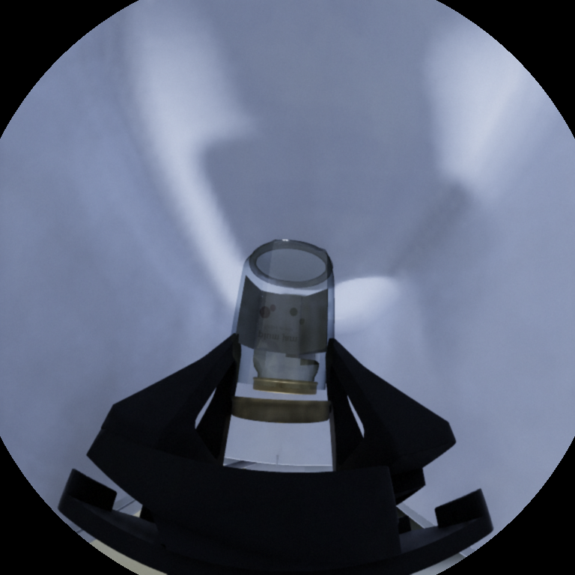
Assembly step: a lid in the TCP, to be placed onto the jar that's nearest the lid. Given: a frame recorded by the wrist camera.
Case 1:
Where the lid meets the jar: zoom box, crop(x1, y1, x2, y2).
crop(190, 320, 360, 490)
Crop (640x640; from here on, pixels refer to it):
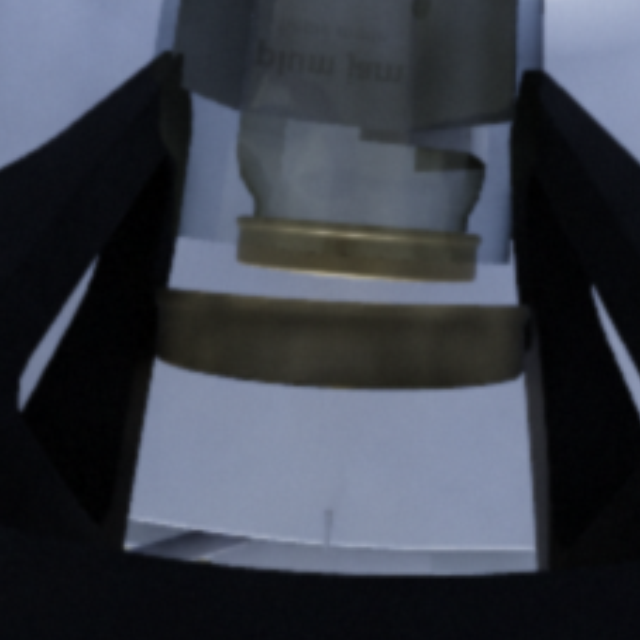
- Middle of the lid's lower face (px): (342, 302)
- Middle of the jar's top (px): (340, 254)
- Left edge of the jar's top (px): (174, 235)
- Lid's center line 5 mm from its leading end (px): (340, 340)
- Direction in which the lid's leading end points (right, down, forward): [0.04, -0.87, 0.49]
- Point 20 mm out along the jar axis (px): (326, 410)
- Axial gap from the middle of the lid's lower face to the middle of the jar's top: 6.4 mm
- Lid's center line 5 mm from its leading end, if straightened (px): (339, 339)
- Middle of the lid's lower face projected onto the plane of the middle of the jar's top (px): (346, 255)

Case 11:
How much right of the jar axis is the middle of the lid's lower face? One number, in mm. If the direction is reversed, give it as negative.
0.7

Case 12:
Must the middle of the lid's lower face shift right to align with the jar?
No

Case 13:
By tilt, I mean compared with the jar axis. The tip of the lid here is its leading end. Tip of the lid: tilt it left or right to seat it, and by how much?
Right by 2.0°

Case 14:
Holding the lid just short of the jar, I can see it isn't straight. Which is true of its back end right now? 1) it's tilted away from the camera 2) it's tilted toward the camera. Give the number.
2

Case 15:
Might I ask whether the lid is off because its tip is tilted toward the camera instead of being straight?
No
